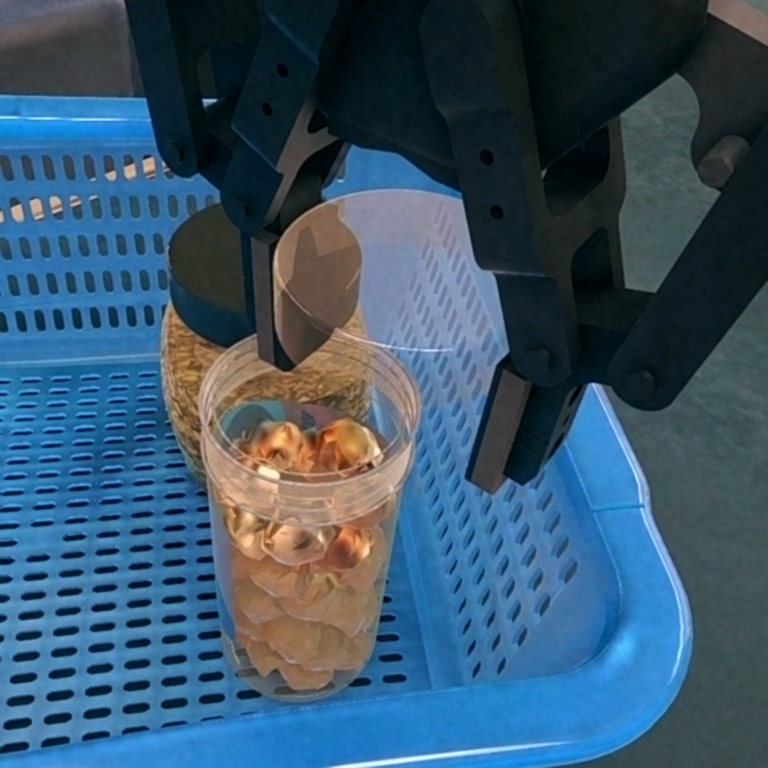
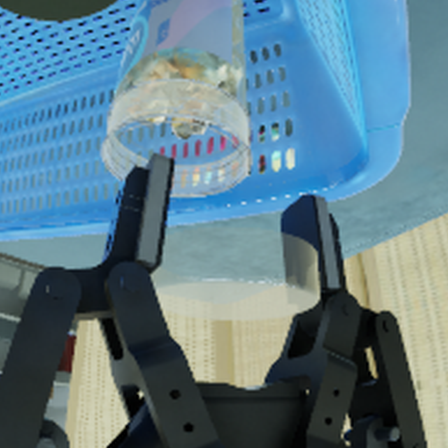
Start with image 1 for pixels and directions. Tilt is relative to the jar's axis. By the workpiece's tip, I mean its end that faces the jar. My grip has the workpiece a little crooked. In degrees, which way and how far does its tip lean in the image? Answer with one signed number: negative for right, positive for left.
-1.7°

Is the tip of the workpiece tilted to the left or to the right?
The tip is tilted to the right.

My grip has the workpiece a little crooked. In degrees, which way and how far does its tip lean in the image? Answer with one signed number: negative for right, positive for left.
-1.7°

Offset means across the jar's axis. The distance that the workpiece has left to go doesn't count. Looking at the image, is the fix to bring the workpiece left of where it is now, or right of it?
The fix is to bring it left.

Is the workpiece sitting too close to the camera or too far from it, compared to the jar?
Too close

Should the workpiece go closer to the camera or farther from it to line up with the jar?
Farther

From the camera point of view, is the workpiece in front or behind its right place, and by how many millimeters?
In front, 7 mm
